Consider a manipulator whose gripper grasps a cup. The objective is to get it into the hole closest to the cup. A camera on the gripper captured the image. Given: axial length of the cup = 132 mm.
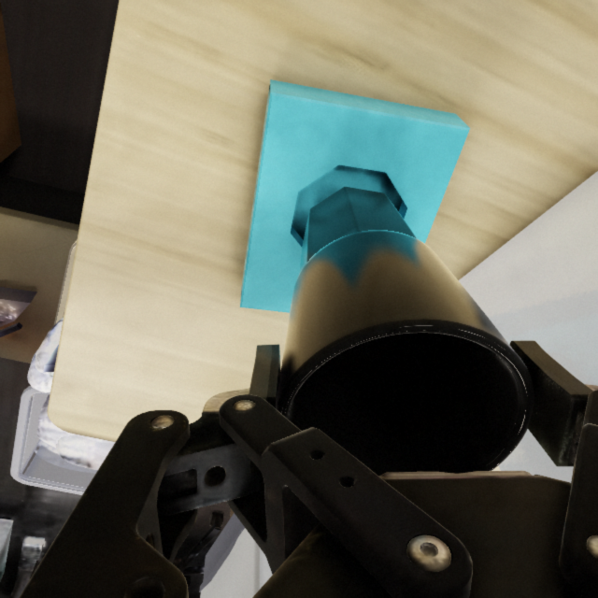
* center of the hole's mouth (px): (348, 220)
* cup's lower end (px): (352, 234)
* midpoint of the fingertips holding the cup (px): (387, 358)
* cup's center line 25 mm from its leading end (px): (358, 257)
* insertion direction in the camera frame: [-0.05, -0.61, 0.79]
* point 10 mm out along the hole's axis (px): (350, 230)
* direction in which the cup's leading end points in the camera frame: [-0.02, -0.55, 0.83]
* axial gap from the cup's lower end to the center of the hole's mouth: 3.3 mm
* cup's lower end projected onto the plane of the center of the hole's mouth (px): (351, 231)
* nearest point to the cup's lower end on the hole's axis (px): (349, 223)
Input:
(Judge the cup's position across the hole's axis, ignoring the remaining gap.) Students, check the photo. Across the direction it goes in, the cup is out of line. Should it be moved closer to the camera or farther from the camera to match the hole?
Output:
Closer
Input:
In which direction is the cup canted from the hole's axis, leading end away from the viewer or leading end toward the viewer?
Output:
away
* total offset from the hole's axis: 6.7 mm
